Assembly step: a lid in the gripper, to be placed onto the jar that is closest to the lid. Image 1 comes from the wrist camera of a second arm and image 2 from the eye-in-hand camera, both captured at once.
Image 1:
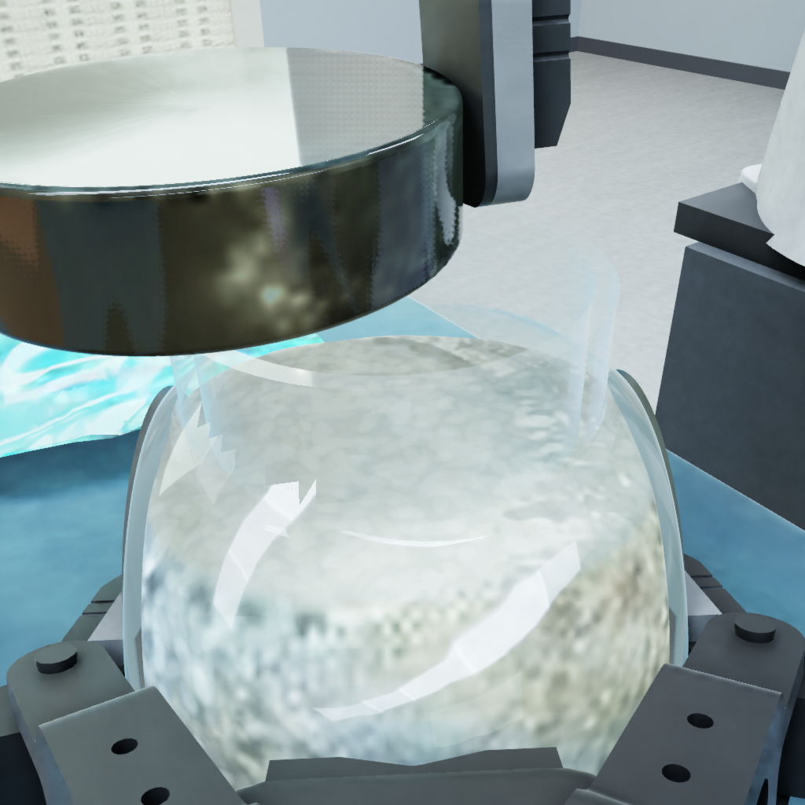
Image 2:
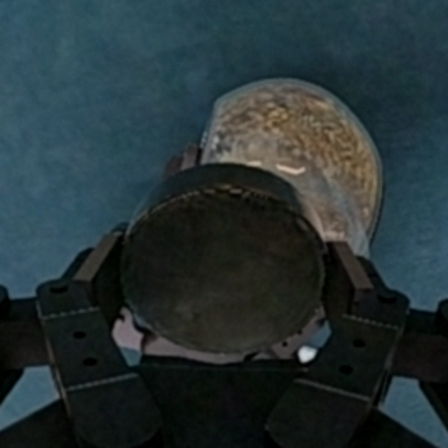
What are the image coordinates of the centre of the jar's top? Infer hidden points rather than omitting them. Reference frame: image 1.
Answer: (389, 270)

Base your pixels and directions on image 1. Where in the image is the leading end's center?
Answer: (217, 234)

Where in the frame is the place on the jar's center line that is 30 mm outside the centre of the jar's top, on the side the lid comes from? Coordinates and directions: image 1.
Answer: (382, 26)

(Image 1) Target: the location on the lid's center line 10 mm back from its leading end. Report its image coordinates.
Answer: (205, 159)

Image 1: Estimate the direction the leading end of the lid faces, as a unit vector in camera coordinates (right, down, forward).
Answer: [0.03, 0.83, 0.56]

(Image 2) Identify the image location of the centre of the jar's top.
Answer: (285, 265)

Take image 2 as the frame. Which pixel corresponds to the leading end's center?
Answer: (225, 251)

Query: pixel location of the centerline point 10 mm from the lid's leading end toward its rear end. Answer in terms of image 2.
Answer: (224, 269)

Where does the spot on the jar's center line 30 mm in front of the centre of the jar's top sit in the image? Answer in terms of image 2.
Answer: (294, 322)

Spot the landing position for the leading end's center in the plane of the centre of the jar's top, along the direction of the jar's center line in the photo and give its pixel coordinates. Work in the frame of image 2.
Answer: (225, 243)

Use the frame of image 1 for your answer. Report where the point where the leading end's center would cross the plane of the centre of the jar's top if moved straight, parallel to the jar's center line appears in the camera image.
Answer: (222, 267)

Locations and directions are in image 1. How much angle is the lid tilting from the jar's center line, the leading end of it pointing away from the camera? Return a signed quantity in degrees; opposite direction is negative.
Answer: 1

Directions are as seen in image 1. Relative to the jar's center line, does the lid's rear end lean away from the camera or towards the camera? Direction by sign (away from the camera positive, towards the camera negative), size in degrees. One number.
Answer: -1

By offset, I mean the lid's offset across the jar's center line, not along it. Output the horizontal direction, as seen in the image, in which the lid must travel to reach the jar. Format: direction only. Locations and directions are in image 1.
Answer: right

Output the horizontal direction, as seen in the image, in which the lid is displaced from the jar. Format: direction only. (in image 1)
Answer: left

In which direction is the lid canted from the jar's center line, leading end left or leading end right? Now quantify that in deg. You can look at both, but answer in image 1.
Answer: 1° right

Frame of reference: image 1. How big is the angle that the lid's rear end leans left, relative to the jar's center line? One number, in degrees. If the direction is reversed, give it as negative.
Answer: 1

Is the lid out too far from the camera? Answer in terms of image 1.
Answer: Yes

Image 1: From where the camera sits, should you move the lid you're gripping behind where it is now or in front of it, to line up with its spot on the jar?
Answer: In front
